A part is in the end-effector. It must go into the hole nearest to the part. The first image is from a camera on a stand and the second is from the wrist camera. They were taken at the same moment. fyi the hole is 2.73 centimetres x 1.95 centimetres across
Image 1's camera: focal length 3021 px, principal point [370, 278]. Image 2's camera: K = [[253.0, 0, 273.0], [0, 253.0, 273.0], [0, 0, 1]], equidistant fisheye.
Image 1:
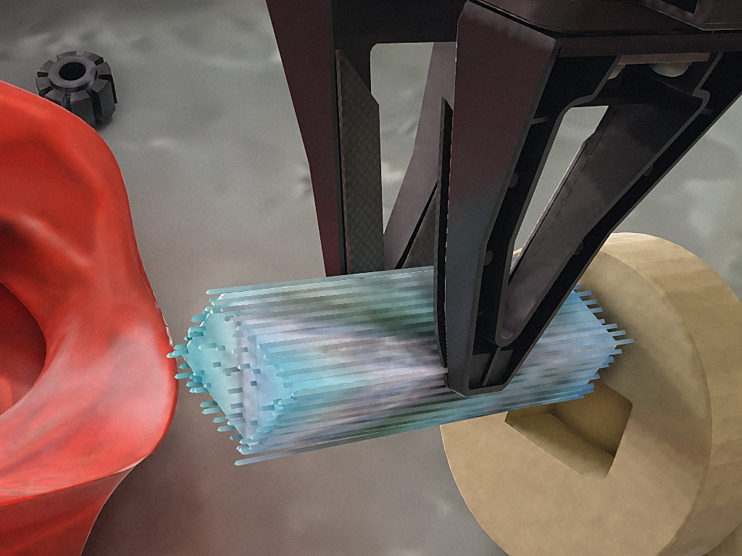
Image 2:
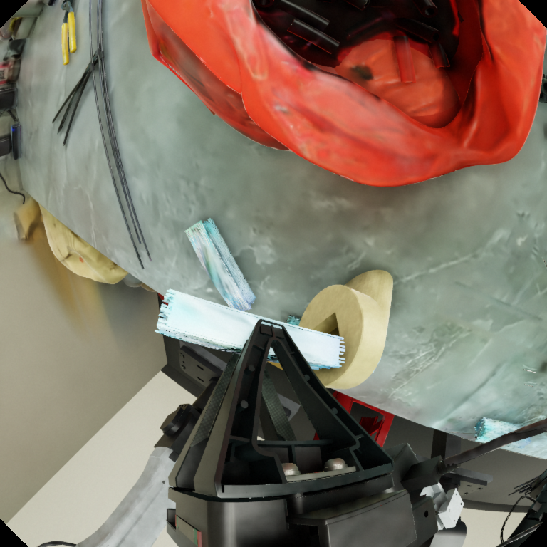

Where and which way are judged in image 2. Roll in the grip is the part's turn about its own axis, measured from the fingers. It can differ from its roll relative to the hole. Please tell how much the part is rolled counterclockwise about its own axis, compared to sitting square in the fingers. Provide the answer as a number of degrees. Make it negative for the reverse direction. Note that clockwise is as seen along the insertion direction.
-23
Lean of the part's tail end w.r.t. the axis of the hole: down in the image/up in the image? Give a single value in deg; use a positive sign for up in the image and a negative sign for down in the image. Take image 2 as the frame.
-1
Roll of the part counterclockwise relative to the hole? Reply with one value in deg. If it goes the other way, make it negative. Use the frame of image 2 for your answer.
-18
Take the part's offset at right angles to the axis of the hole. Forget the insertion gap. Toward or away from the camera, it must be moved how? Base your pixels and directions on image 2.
Away from the camera
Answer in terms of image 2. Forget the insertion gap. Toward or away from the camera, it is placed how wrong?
Too much toward the camera
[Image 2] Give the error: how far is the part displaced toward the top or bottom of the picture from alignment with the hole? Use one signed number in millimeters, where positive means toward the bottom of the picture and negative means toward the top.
+11.6 mm
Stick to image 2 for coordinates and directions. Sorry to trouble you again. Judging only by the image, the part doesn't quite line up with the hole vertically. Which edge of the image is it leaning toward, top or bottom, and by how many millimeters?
Bottom, 11.6 mm
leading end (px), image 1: [574, 325]
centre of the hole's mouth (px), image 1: [568, 412]
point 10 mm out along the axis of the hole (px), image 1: [536, 418]
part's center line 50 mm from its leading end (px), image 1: [407, 349]
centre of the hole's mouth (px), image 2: [324, 334]
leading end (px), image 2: [330, 355]
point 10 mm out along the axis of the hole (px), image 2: [311, 331]
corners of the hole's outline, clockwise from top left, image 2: [310, 331], [335, 311], [340, 338], [312, 356]
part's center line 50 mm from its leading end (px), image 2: [255, 338]
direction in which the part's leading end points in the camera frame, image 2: [0.87, 0.32, 0.38]
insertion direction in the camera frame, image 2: [0.87, 0.33, 0.38]
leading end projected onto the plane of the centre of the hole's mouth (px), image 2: [332, 355]
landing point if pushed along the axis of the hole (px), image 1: [578, 325]
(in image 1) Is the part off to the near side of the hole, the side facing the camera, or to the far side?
near
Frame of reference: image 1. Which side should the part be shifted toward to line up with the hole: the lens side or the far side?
the far side
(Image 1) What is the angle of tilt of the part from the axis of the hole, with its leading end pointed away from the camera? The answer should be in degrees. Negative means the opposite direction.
1
